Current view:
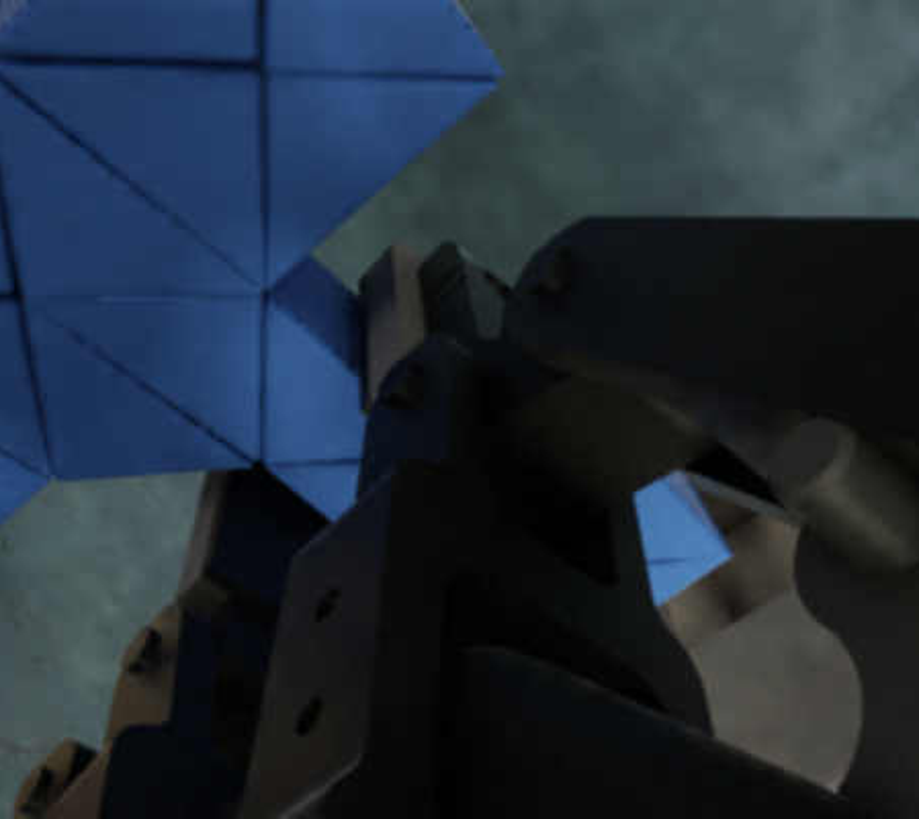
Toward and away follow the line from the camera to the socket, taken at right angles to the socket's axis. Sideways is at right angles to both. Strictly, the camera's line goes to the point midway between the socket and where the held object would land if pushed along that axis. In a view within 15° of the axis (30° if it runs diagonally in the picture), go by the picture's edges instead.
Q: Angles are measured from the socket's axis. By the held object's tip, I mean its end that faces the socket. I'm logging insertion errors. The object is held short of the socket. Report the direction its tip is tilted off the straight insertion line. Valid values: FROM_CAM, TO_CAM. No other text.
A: FROM_CAM
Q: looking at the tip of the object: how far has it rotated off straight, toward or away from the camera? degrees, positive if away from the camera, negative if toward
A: +9°
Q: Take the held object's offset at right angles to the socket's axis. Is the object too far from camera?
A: No
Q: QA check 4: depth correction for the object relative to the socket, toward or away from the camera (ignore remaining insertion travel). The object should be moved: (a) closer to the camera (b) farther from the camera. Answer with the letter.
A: b
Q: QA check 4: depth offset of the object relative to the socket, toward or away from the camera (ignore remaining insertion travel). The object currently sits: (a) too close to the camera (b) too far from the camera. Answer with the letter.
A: a
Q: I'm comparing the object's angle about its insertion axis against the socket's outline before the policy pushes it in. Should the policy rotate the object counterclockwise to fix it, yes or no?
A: No.
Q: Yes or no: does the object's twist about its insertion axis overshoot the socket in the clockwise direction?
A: No
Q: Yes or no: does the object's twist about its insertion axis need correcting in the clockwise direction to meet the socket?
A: Yes
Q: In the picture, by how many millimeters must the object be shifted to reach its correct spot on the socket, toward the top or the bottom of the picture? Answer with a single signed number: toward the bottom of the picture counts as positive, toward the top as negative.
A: -17 mm
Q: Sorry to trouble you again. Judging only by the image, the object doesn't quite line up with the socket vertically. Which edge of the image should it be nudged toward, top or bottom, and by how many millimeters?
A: Top, 17 mm
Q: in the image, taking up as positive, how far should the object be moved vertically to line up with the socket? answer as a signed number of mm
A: +17 mm
